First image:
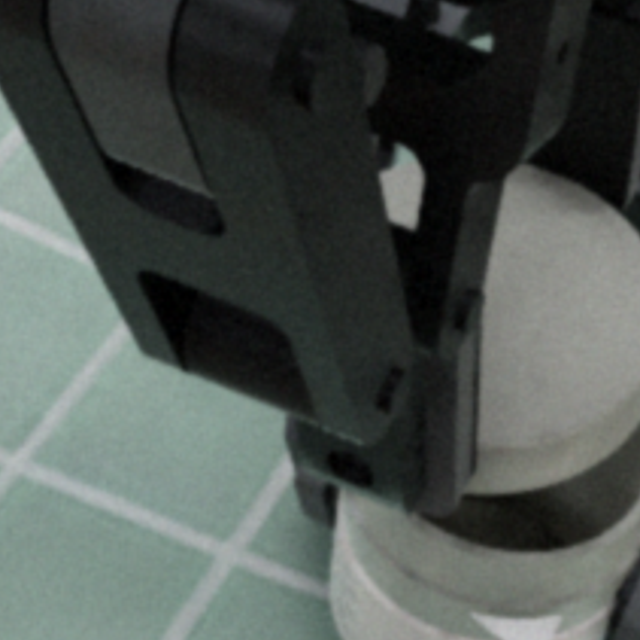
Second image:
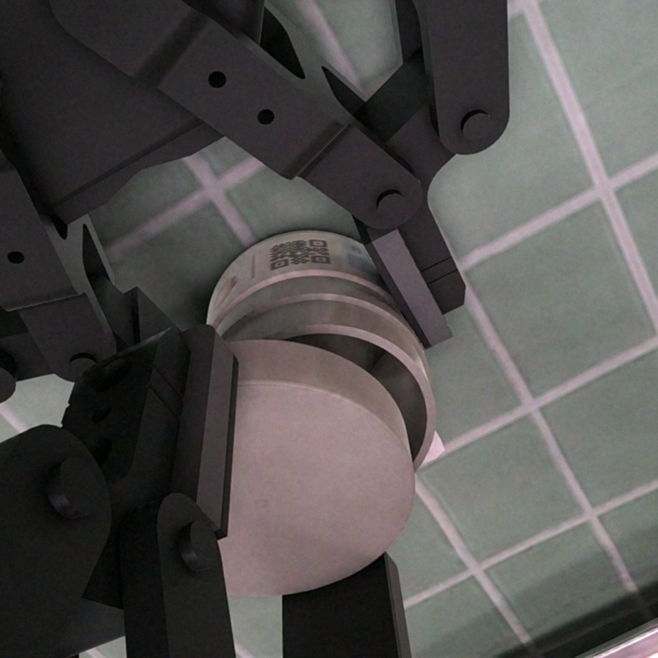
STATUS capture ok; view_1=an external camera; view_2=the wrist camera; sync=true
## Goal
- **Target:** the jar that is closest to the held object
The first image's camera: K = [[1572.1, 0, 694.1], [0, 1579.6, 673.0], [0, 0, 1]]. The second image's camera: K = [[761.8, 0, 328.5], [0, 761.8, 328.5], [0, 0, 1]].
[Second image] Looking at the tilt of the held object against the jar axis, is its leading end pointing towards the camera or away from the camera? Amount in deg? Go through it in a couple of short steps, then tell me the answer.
Leading end at [262, 455]
10 mm back along its center line: [261, 496]
If it were straight, that would be at [262, 491]
The difference has a component of 5.5 px away from the camera
At about 4.52 px/mm, that's 5.5 / 4.52 = 1.2 mm
Its back end leans asin(1.2 / 10) = 7° that way, so its leading end points towards the camera
=> towards, 7 degrees
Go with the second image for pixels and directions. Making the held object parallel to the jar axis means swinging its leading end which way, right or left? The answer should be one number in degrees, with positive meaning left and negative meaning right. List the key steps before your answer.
Leading end at [262, 455]
10 mm back along its center line: [261, 496]
If it were straight, that would be at [262, 491]
The difference has a component of 1.4 px left
At about 5.85 px/mm, that's 1.4 / 5.85 = 0.2 mm
Its back end leans asin(0.2 / 10) = 1° that way, so its leading end points right
=> 1
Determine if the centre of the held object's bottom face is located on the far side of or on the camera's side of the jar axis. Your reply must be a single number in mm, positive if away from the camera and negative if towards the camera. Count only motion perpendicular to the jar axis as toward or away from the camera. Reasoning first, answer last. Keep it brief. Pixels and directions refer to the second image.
The second image: leading end at [262, 455], jar at [319, 428]
The first image: leading end at [478, 345], jar at [512, 435]
Let g be the gap along the axis, d the offset away from the second image's camera, and s the offset to the right in the second image
s ≈ -10.9 mm
In the second image it looks 3.6 mm out along the axis: 0.59 g + 0.81 d + 0.05 s = 3.6
In the first image it looks 11.5 mm out along the axis: 0.66 g - 0.58 d - 0.48 s = 11.5
Solving: g = 8.5 mm, d = -1.1 mm
=> -1.1
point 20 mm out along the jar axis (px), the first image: [534, 342]
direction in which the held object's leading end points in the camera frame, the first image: [-0.15, 0.48, 0.87]
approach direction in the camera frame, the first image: [-0.25, 0.52, 0.82]
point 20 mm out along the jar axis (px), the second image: [327, 497]
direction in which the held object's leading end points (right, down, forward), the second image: [-0.06, -0.58, 0.81]
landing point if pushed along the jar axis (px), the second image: [262, 428]
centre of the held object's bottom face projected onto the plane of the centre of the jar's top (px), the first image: [471, 384]
